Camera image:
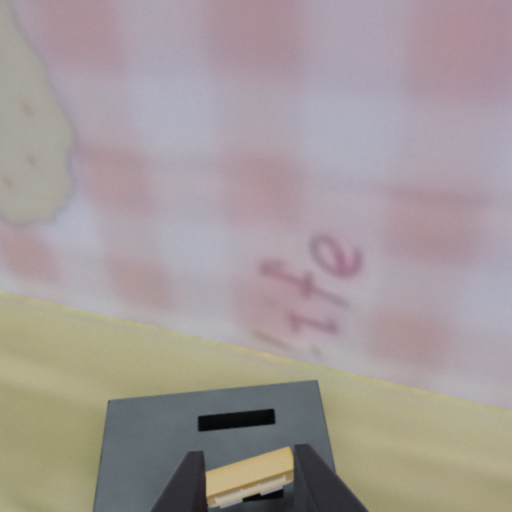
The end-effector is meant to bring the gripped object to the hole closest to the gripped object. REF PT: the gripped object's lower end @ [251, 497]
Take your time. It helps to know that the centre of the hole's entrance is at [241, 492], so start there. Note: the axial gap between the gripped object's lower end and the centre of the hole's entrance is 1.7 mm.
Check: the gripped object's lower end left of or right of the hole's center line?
right
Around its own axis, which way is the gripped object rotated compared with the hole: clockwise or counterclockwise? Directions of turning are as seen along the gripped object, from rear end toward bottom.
counterclockwise
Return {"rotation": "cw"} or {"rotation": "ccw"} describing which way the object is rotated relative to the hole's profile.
{"rotation": "ccw"}
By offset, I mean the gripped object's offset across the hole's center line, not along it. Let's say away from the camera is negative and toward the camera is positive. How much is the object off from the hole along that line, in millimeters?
+2.3 mm
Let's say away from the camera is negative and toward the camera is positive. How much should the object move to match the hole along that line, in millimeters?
-2.3 mm
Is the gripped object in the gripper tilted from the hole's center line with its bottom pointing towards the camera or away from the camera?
away
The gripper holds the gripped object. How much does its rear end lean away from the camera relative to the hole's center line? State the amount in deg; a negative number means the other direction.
-11
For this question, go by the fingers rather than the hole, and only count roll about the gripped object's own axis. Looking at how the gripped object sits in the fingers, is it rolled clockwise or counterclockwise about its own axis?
counterclockwise
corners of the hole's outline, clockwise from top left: [198, 487], [282, 478], [285, 497], [198, 506]
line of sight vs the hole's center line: 26°
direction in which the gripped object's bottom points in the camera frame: [0.04, 0.62, 0.79]
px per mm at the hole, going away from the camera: 4.4
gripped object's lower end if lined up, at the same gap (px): [240, 488]
